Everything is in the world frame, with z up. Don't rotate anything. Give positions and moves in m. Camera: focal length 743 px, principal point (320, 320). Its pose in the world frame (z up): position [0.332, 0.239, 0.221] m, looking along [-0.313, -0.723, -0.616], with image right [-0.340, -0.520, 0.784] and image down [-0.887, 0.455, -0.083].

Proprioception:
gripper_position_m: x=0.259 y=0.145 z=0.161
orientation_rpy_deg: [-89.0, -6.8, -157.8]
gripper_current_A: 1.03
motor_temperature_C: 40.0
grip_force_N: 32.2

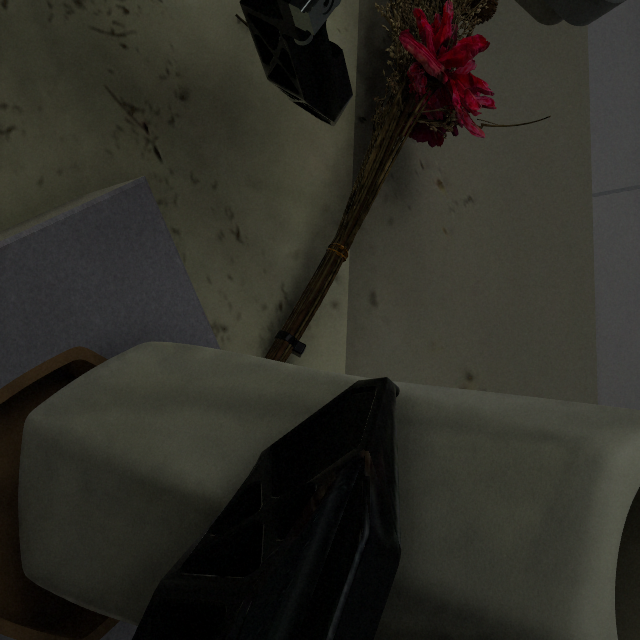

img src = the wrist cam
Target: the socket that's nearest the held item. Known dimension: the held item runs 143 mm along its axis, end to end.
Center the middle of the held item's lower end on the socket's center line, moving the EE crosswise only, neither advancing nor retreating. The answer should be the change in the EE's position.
x=-0.001 y=0.008 z=0.000
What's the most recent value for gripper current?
1.03 A
